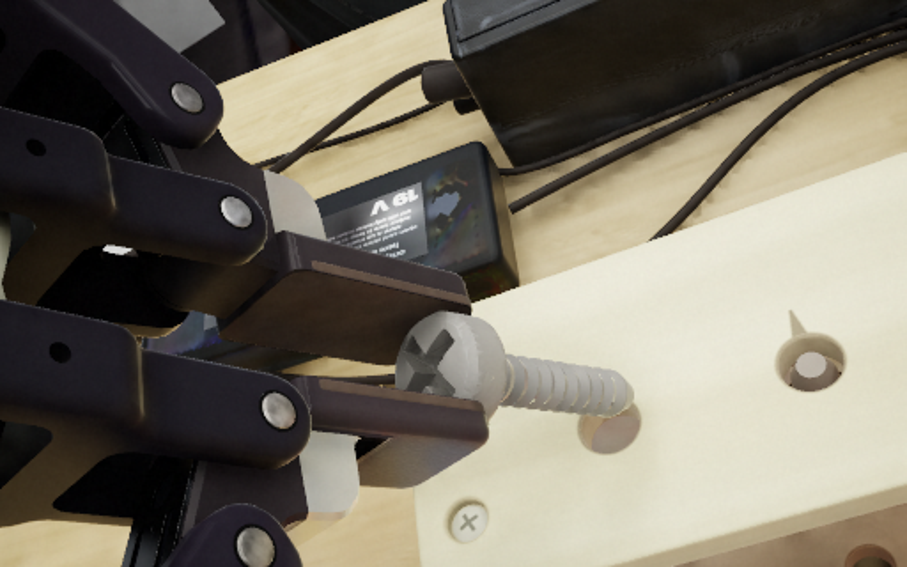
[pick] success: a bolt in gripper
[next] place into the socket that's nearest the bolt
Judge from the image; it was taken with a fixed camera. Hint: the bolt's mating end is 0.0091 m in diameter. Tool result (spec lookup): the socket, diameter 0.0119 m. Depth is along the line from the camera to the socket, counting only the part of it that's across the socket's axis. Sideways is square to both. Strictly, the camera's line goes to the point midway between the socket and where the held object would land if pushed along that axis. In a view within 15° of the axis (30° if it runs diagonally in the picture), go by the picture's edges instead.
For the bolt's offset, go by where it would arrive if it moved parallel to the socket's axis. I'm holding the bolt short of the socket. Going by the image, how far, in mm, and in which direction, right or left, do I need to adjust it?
5.2 mm, left

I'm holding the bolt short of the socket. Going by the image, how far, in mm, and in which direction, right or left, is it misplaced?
5.2 mm, right

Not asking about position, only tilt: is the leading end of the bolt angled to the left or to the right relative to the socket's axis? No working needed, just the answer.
Right

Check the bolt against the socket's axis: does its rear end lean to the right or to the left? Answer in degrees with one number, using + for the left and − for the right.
30

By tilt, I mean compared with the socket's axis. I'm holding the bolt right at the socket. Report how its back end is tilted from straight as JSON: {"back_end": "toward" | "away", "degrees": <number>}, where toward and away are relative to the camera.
{"back_end": "toward", "degrees": 6}
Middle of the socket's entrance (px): [608, 424]
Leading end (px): [622, 395]
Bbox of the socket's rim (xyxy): [579, 397, 639, 452]
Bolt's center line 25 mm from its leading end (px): [534, 383]
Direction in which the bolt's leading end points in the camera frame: [0.73, 0.15, 0.67]
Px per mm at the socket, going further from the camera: 4.4
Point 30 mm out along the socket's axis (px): [561, 349]
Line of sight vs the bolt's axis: 38°
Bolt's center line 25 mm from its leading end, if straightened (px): [583, 328]
